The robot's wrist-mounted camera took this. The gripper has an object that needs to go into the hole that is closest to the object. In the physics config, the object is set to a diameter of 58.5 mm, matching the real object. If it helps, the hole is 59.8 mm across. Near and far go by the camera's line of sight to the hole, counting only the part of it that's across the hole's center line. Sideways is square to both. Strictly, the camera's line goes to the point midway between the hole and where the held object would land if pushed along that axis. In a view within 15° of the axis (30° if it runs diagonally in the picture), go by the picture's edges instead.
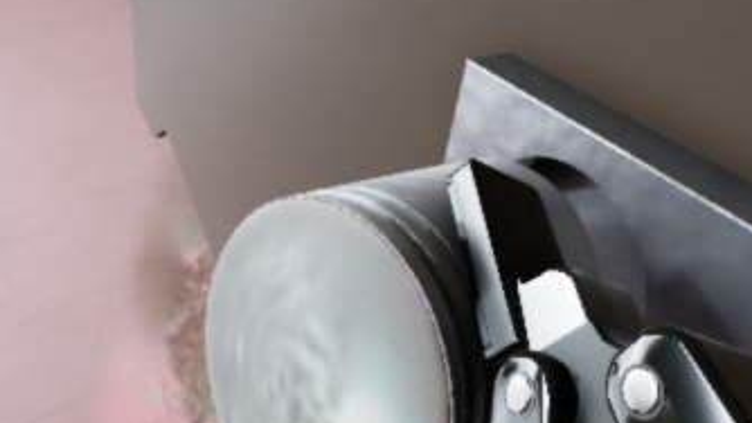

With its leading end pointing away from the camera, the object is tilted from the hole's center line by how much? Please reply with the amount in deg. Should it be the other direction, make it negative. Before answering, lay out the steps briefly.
If it were straight, the object would be seen about 50° from end-on
It's seen about 32° from end-on
Its rear end leans 50 - 32 = 18° nearer to the camera, so its leading end points further from the camera
=> 18
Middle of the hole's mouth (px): (552, 257)
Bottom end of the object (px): (494, 266)
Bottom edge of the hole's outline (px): (604, 360)
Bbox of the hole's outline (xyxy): [479, 156, 646, 362]
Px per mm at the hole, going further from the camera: 2.4
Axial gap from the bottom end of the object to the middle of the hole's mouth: 22.0 mm
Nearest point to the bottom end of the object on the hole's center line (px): (501, 284)
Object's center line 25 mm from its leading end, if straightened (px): (422, 301)
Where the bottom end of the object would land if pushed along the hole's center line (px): (545, 241)
